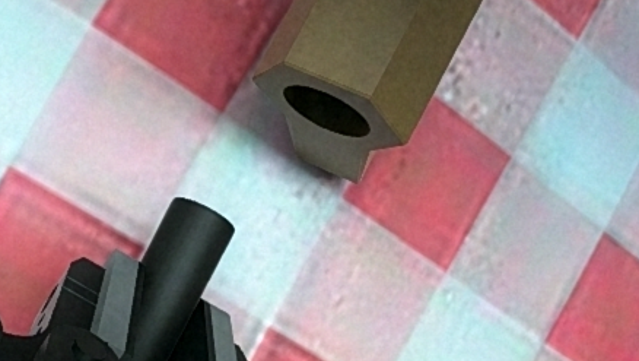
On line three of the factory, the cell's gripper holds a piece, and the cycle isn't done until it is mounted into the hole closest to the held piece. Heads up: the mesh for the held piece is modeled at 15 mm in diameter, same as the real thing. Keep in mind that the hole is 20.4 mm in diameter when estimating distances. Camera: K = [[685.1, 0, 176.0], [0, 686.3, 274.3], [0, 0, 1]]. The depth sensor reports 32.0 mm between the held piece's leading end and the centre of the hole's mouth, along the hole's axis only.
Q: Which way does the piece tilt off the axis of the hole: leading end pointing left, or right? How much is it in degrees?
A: left, 1°

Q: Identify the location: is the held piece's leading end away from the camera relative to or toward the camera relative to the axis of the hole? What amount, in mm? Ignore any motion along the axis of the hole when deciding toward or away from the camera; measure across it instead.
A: toward, 1 mm

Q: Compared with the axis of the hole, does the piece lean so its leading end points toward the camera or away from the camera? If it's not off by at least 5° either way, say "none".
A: away

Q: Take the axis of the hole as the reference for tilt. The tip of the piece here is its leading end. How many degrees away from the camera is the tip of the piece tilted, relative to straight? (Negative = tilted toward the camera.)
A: 7°

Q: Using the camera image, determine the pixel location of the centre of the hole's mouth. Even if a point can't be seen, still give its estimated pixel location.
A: [325, 112]

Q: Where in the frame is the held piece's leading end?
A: [203, 215]

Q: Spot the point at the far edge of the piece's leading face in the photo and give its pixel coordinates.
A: [201, 223]

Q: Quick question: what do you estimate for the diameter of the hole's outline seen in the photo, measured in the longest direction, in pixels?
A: 96 px

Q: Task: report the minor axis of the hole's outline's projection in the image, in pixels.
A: 33 px

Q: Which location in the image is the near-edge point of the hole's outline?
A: [336, 97]

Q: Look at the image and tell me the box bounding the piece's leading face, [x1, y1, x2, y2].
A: [172, 196, 235, 233]

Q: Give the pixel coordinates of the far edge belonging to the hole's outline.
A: [316, 124]

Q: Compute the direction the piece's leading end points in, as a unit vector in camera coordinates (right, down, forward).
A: [0.45, -0.88, 0.16]

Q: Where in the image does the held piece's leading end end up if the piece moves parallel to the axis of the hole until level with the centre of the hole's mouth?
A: [274, 83]

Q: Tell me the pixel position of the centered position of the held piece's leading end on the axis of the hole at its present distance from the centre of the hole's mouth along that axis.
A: [255, 243]

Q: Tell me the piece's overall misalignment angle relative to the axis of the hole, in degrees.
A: 7°
